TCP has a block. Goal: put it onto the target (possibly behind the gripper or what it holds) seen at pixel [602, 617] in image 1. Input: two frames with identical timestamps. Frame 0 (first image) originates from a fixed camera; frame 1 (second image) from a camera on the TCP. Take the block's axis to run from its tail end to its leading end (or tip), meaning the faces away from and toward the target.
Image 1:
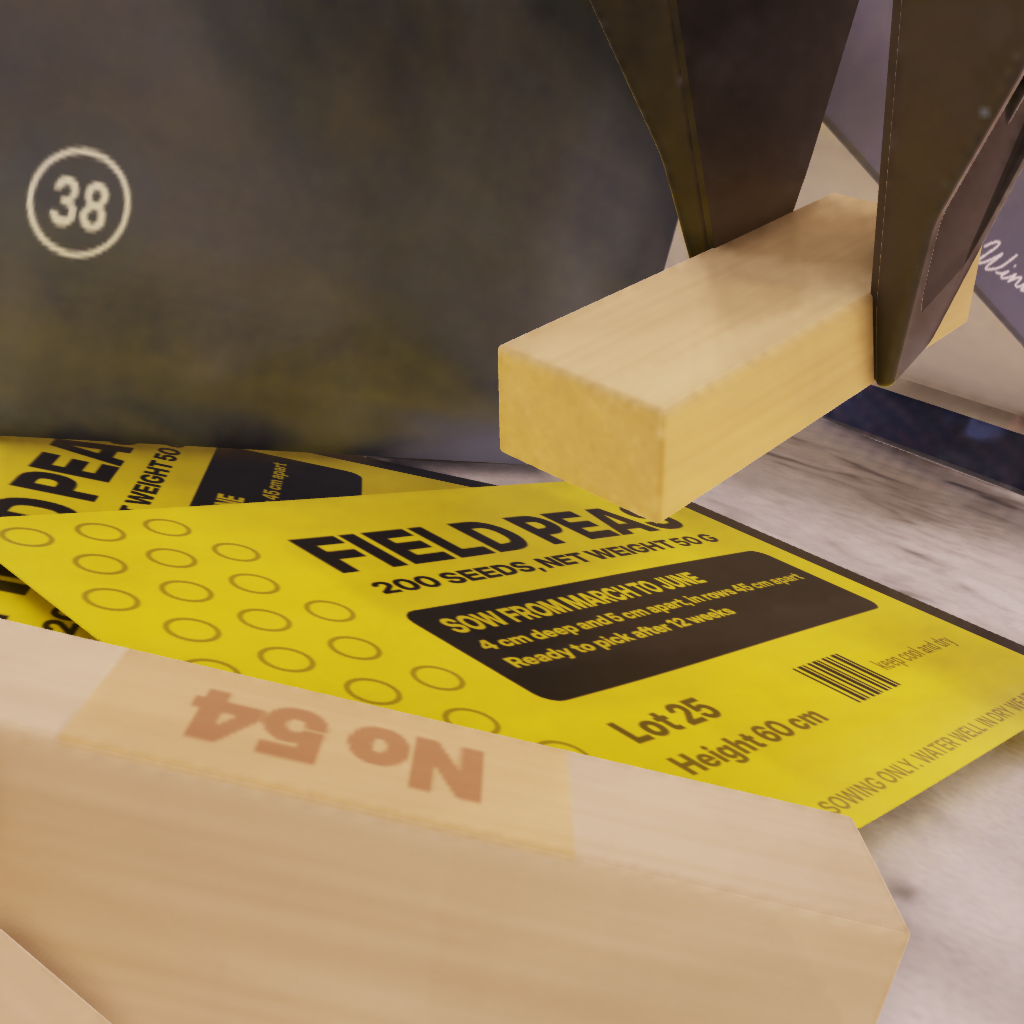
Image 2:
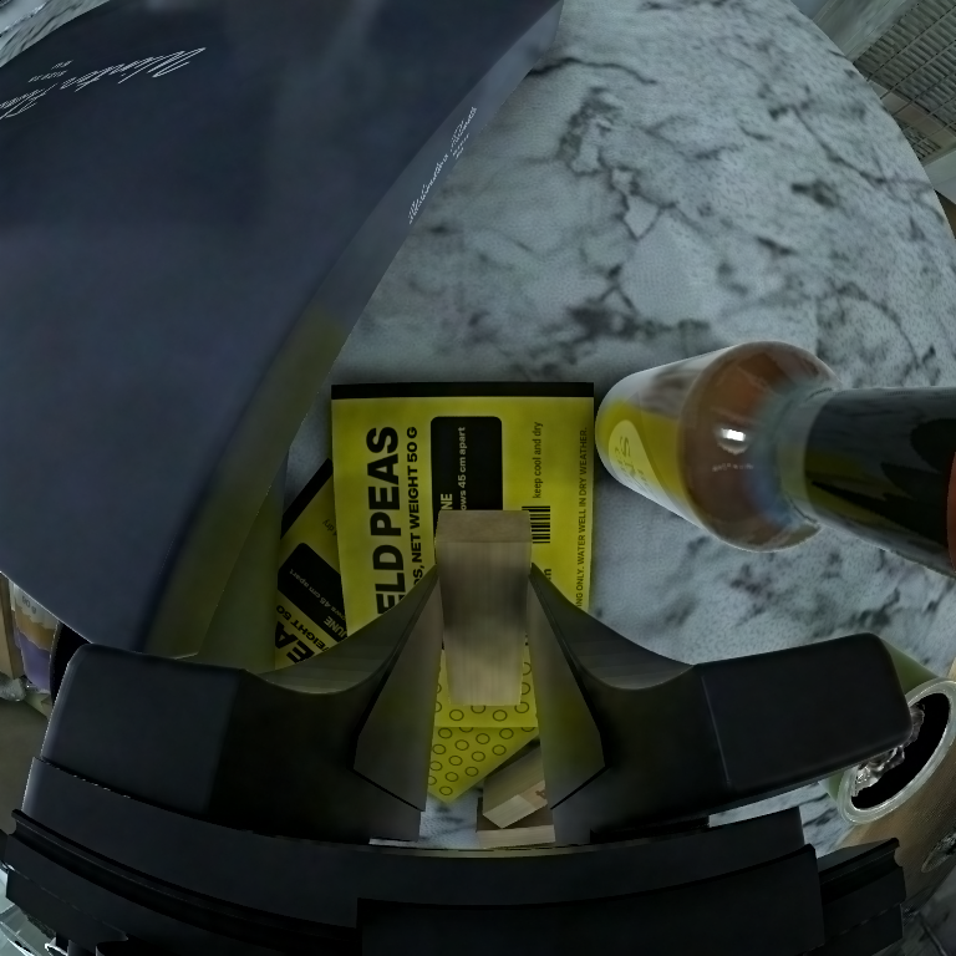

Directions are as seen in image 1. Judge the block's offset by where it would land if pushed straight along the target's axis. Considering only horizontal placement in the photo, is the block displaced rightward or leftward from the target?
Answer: It's displaced rightward.

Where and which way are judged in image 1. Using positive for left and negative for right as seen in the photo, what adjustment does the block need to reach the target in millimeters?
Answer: +11 mm

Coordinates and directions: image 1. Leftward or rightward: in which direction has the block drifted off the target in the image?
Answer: Rightward

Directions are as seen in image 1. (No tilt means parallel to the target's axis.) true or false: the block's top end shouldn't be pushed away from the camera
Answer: false

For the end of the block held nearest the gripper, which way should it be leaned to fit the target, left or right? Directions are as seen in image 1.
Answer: right

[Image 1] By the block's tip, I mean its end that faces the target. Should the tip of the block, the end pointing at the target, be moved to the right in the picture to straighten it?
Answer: No
